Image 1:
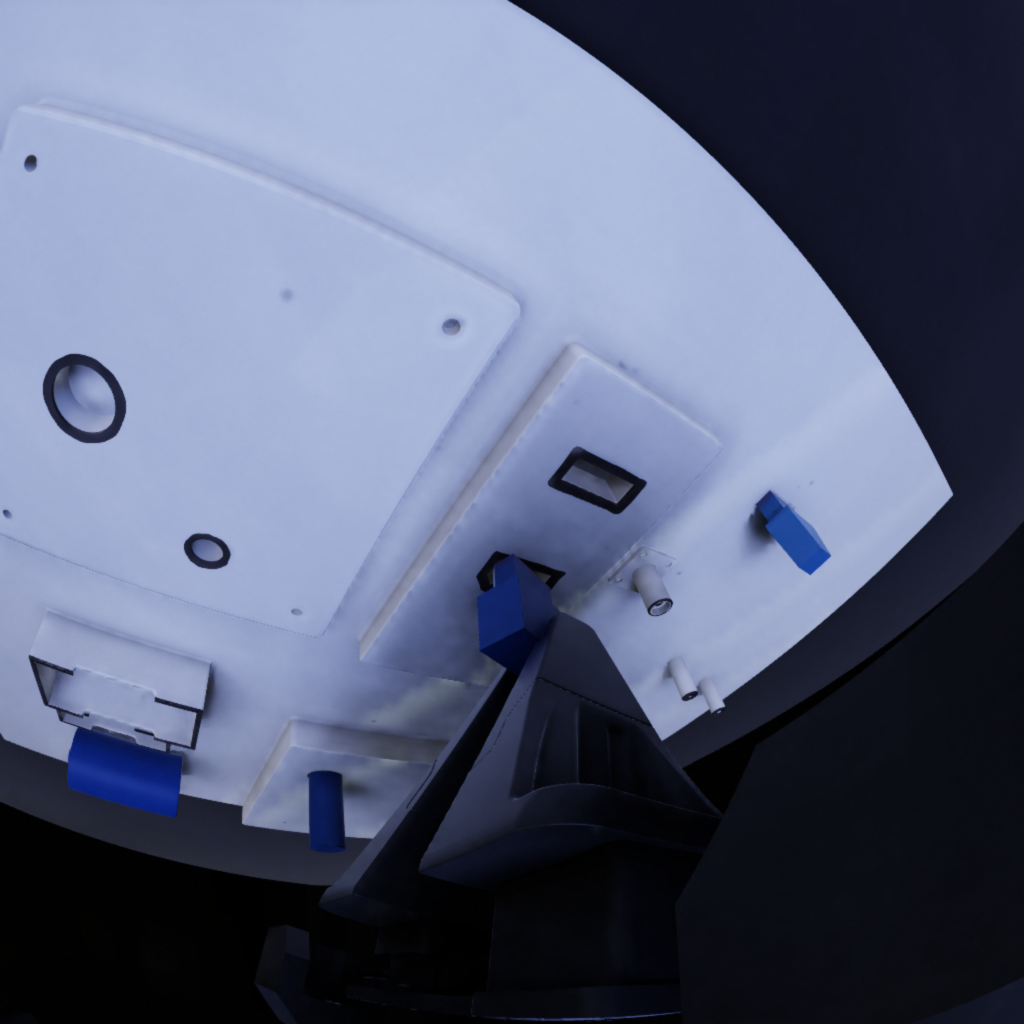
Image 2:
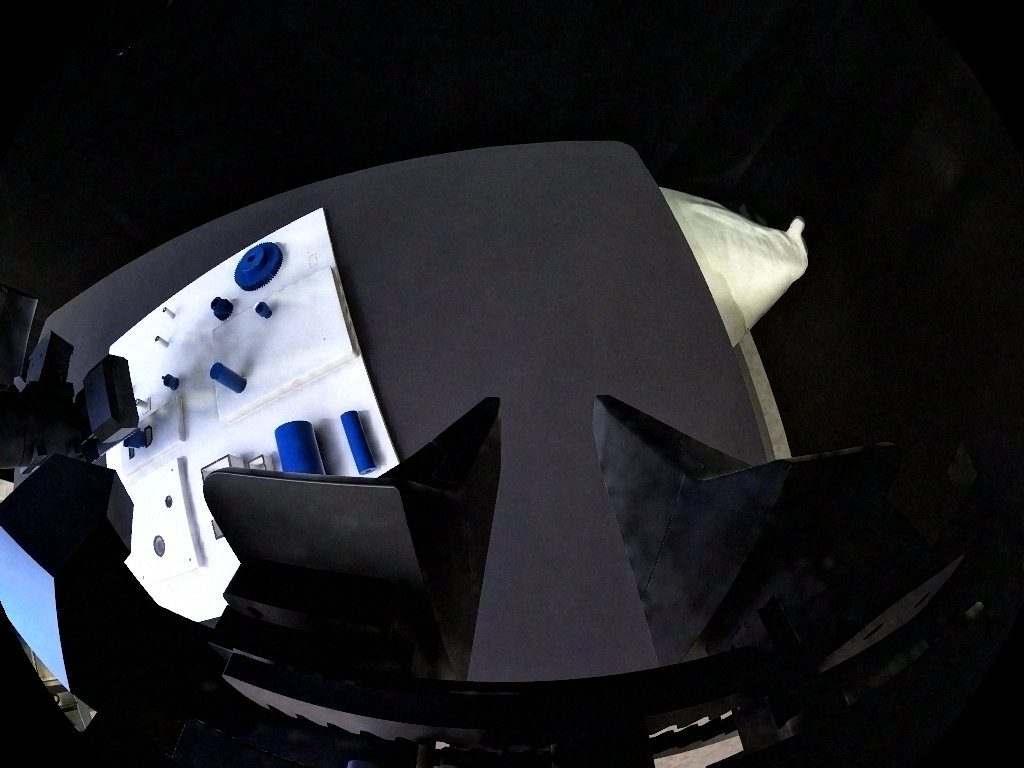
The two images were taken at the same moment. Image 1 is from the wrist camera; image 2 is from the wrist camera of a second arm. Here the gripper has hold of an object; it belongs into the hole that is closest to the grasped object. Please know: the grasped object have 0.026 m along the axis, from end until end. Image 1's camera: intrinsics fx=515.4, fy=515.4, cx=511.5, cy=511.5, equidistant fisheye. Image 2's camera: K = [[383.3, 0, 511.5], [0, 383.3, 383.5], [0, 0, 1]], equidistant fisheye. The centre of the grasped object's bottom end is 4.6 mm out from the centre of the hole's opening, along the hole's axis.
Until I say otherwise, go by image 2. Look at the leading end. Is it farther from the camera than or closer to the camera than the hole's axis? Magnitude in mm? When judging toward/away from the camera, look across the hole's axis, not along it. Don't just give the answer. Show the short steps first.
Image 2: leading end at [143, 439], hole at [148, 435]
Image 1: leading end at [519, 578], hole at [517, 579]
Let g be the gap along the axis, d the offset away from image 2's camera, and s the offset downward in image 2
s ≈ 5.7 mm
In image 2 it looks 5.0 mm out along the axis: 0.82 g + 0.58 d = 5.0
In image 1 it looks 0.7 mm across the axis (right is positive): 0.96 d - 0.27 s = 0.7
Solving: g = 4.4 mm, d = 2.3 mm
Answer: 2.3 mm farther
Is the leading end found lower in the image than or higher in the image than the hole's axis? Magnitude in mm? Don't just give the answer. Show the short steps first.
Leading end at [143, 439], hole at [148, 435]
Gap along the axis ≈ 4.6 mm
Pushed straight in, it lands at [146, 440]
Its miss has a component of 5.2 px down in the image
Scale that way ≈ 0.91 px/mm
Offset = 5.2 / 0.91 = 5.7 mm
Answer: 5.7 mm lower
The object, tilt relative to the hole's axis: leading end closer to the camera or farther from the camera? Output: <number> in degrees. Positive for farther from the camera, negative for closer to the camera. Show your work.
Leading end at [143, 439]
20 mm back along its center line: [130, 437]
If it were straight, that would be at [130, 434]
The difference has a component of 0.7 px closer to the camera
At about 0.46 px/mm, that's 0.7 / 0.46 = 1.5 mm
Its tail end leans asin(1.5 / 20) = 4° that way, so its leading end points farther from the camera
Answer: 4
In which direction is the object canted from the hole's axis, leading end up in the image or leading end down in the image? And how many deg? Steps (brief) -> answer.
Leading end at [143, 439]
20 mm back along its center line: [130, 437]
If it were straight, that would be at [130, 434]
The difference has a component of 1.9 px down in the image
At about 0.95 px/mm, that's 1.9 / 0.95 = 2.0 mm
Its tail end leans asin(2.0 / 20) = 6° that way, so its leading end points up in the image
Answer: 6° up
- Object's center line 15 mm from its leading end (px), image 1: [525, 622]
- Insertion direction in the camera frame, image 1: [-0.19, -0.66, 0.73]
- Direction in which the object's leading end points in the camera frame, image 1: [-0.08, -0.63, 0.78]
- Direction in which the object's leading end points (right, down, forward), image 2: [-0.06, 0.24, 0.97]
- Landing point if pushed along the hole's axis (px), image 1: [516, 565]
